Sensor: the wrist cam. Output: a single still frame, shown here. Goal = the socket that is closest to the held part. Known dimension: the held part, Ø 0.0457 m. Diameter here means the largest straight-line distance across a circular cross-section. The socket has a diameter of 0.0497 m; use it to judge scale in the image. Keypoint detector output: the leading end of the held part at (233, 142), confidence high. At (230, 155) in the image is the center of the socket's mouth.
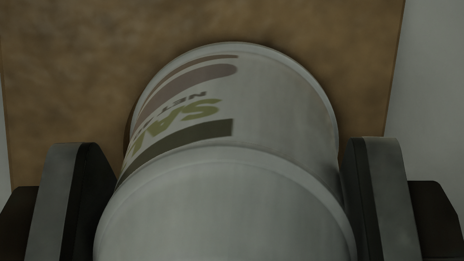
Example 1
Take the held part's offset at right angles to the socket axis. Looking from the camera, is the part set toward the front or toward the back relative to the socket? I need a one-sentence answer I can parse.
It is set toward the front.

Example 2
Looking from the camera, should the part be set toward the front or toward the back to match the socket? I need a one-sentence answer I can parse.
It should be set toward the back.

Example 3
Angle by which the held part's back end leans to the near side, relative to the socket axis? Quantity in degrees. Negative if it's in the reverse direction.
0

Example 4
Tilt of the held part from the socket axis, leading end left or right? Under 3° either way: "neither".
neither

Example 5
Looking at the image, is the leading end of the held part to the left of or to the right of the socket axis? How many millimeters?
Right, 0.6 mm
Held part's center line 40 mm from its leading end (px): (226, 238)
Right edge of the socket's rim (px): (338, 162)
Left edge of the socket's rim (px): (123, 148)
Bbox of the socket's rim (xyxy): [123, 48, 338, 248]
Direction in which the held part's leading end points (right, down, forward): [0.03, -0.35, 0.94]
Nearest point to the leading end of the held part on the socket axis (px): (230, 160)
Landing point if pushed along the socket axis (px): (234, 138)
